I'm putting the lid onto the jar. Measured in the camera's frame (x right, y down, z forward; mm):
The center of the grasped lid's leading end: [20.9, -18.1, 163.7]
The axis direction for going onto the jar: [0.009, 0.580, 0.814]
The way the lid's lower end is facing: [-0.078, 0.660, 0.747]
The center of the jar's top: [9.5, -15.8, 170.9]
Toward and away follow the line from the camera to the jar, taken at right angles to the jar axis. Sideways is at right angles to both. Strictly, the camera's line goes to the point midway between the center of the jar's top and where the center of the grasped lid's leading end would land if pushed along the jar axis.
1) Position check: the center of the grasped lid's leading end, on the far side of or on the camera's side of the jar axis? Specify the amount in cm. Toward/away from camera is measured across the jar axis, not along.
0.08 cm to the camera's side
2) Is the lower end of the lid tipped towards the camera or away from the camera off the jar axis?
Towards
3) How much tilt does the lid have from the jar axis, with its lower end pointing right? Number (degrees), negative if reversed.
-4
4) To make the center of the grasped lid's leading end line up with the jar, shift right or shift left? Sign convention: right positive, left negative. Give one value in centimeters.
-1.16
